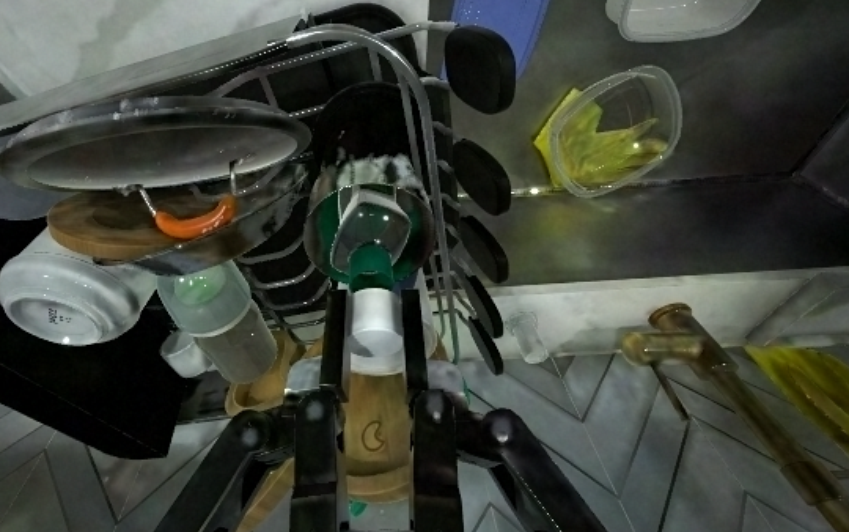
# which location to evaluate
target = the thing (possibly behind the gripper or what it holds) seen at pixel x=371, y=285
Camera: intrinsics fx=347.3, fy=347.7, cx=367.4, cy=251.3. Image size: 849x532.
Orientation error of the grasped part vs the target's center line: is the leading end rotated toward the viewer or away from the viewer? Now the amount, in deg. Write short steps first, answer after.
If it were straight, the grasped part would be seen about 50° from end-on
It's seen about 56° from end-on
Its rear end leans 56 - 50 = 6° away from the viewer, so its leading end points toward the viewer
=> 6 degrees toward

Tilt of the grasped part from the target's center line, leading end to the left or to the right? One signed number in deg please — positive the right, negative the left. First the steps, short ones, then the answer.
Leading end at (373, 304)
10 mm back along its center line: (374, 325)
If it were straight, that would be at (374, 324)
The difference has a component of 0.5 px to the left
At about 2.54 px/mm, that's 0.5 / 2.54 = 0.2 mm
Its rear end leans asin(0.2 / 10) = 1° that way, so its leading end points to the right
=> 1
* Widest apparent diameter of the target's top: 45 px
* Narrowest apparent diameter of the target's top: 31 px
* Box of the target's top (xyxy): [348, 269, 393, 300]
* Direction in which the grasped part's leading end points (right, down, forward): [-0.01, -0.74, 0.67]
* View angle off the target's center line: 47 degrees
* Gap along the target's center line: 13.1 mm
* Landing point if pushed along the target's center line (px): (372, 281)
